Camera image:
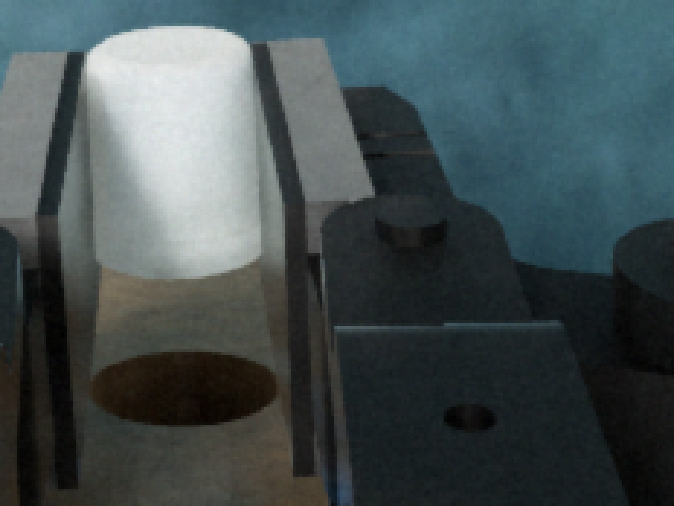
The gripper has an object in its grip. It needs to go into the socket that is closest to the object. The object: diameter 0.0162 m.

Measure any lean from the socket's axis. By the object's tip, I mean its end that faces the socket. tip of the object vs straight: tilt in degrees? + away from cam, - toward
+5°

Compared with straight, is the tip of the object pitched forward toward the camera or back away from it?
The tip is pitched back away from the camera.

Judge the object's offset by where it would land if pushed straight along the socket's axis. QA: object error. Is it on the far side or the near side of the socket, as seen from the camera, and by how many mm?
Near side, 4 mm

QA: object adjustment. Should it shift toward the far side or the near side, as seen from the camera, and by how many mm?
Far side, 4 mm

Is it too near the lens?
Yes

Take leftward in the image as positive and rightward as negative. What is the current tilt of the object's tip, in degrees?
-2°

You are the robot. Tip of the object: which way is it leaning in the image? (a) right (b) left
a

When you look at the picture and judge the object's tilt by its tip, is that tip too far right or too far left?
The tip is too far right.
